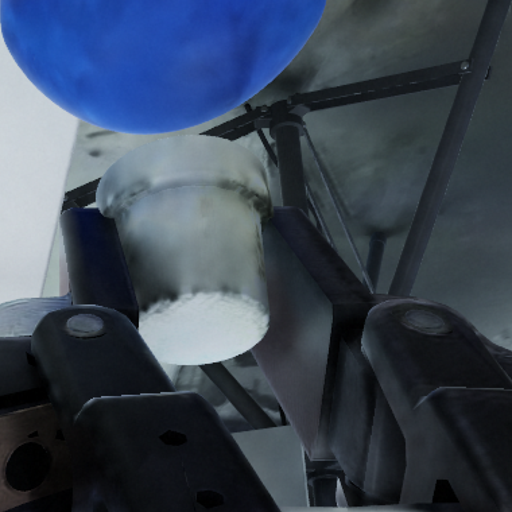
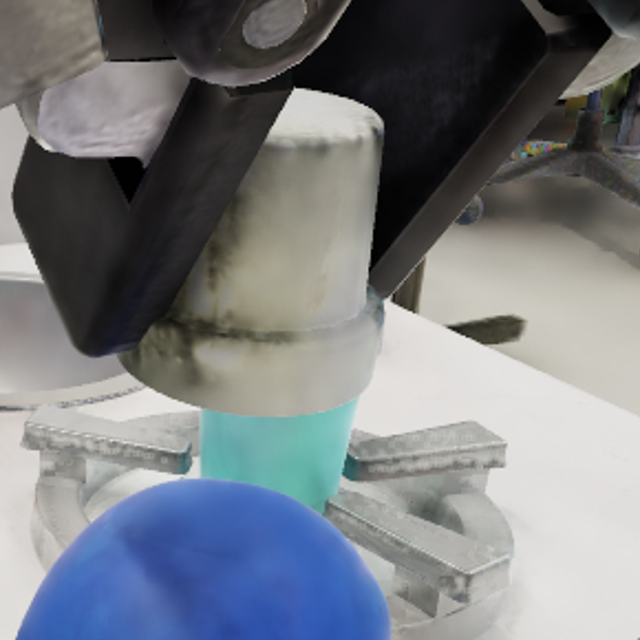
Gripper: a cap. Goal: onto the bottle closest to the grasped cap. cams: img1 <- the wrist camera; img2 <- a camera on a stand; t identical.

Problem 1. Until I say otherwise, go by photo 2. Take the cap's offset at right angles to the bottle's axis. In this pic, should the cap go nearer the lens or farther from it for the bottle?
Farther
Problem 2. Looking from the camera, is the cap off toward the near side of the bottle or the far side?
Near side
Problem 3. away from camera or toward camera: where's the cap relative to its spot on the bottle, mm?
toward camera, 0.8 mm
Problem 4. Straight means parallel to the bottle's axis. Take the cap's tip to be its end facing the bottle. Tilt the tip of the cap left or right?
Right
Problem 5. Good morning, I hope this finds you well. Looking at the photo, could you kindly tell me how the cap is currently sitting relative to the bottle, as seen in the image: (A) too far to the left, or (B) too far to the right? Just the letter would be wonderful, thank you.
B
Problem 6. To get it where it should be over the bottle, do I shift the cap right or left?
left
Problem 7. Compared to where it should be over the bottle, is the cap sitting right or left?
right
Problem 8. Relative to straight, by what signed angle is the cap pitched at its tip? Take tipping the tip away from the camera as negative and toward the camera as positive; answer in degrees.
-5.5°
